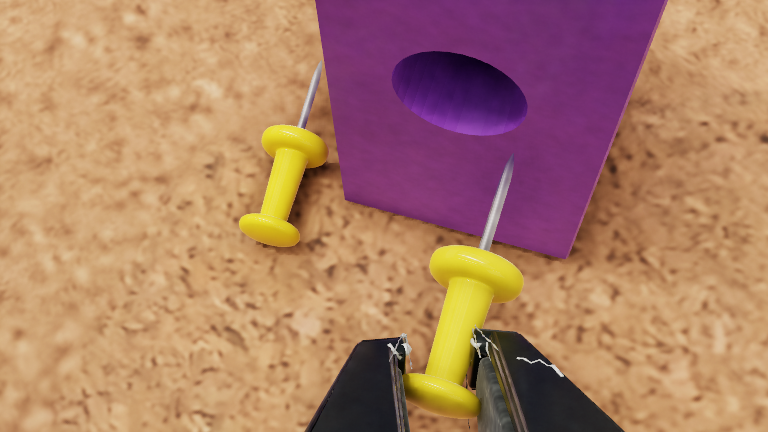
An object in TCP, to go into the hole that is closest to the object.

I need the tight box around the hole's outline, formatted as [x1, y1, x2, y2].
[391, 51, 527, 135]
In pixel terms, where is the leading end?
(513, 152)
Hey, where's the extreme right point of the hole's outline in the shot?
(526, 115)
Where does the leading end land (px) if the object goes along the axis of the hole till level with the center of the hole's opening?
(521, 124)
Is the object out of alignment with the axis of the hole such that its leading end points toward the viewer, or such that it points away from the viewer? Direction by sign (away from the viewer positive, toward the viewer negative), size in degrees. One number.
-0.7
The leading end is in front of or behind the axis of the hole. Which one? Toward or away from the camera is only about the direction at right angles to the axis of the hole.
Behind
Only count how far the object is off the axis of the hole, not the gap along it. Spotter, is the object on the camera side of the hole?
No
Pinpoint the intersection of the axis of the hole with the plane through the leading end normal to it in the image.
(449, 123)
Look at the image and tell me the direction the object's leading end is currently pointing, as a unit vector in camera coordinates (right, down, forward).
[0.31, -0.86, 0.39]
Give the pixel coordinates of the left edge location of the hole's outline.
(391, 76)
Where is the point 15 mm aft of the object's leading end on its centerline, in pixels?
(466, 306)
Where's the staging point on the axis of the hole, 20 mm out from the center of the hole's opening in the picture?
(391, 299)
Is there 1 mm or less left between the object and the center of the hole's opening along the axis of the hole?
No
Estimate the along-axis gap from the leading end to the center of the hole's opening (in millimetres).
3.0
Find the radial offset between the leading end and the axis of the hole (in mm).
6.3
